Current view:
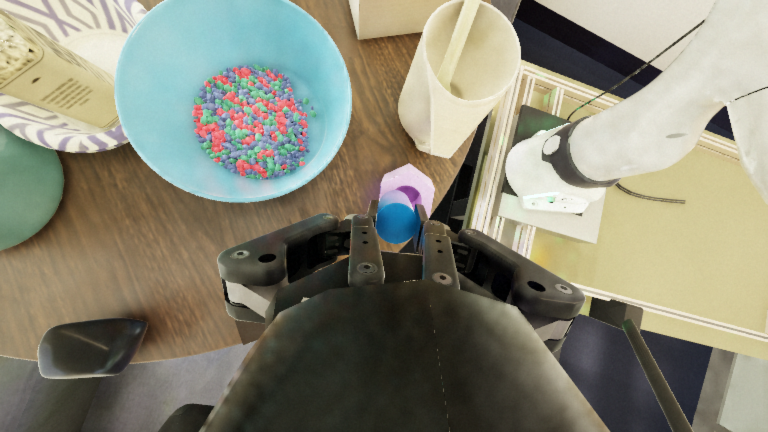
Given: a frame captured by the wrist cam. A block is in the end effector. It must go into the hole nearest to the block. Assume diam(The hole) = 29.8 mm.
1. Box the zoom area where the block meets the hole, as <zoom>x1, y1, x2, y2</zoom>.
<zoom>340, 160, 440, 260</zoom>
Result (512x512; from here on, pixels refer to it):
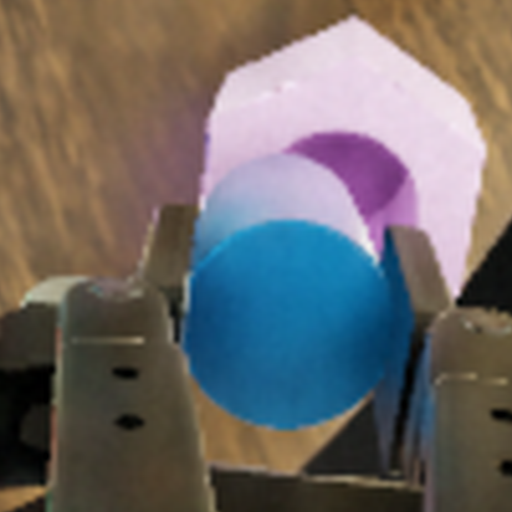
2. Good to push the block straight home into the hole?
Not yet. Swing the block's back end 3.7° left and 7.5° to the far side, pivoting on its leading end. Move the block 10.0 mm right and 4.3 mm to the near side. Then guide it straight in.
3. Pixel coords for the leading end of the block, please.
[278, 232]
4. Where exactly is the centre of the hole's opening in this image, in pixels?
[336, 210]
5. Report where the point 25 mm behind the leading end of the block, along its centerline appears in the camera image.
[281, 265]
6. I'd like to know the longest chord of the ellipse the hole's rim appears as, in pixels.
164 px
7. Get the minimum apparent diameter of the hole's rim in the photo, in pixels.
154 px
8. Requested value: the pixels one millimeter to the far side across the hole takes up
5.2
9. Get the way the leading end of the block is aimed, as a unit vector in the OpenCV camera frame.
[0.03, -0.26, 0.97]
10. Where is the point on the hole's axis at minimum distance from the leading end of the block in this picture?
[336, 215]
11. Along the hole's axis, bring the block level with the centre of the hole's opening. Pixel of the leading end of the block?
[279, 227]
